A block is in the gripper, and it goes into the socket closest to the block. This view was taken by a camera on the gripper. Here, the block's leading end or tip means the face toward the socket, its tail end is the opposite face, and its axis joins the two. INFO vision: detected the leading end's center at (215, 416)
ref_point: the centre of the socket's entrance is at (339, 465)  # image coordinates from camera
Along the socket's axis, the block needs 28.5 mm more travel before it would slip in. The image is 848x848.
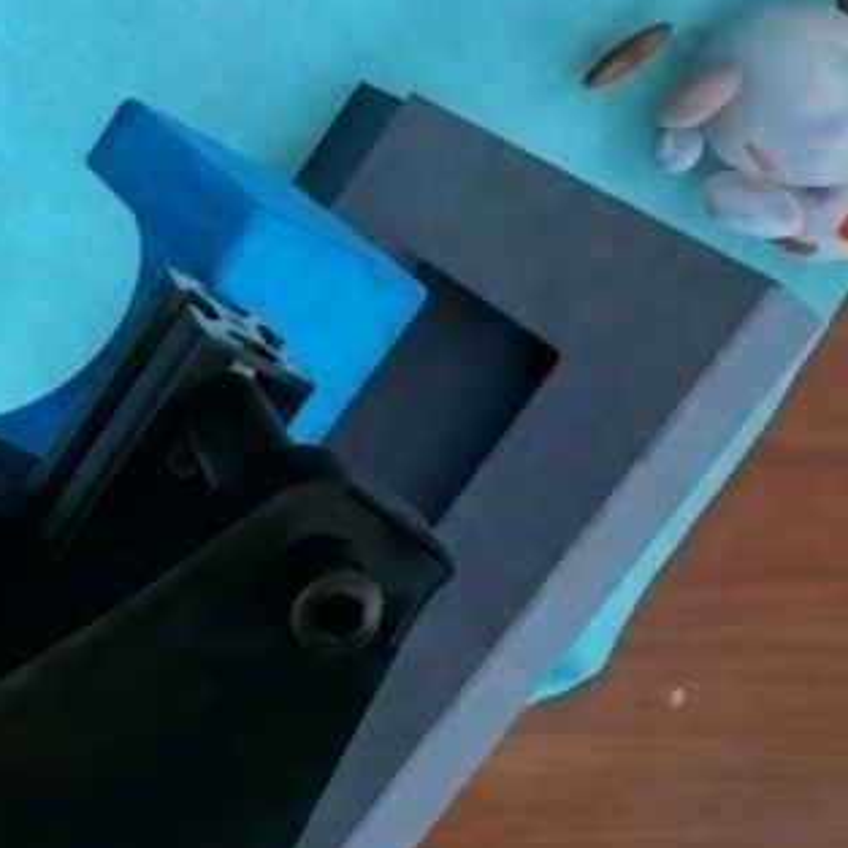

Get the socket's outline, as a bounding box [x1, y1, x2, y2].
[159, 233, 563, 725]
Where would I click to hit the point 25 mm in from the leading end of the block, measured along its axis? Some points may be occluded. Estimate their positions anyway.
(73, 365)
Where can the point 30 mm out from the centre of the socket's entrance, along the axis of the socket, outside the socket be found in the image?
(207, 420)
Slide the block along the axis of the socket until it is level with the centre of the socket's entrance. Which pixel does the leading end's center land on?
(340, 460)
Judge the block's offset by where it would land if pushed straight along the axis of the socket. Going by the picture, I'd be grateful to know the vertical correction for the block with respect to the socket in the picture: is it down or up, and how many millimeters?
Down, 0.7 mm
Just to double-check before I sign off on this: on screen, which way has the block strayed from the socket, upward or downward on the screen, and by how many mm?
Upward, 0.7 mm
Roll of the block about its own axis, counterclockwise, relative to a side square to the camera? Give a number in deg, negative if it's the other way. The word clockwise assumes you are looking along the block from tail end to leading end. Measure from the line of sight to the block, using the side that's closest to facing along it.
-24.4
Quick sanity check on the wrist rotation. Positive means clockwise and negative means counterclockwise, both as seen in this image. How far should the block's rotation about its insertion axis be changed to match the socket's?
-1.9°
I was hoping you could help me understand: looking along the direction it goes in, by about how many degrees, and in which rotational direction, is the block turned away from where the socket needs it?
1.9° clockwise
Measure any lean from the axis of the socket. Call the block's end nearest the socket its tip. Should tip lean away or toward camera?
away
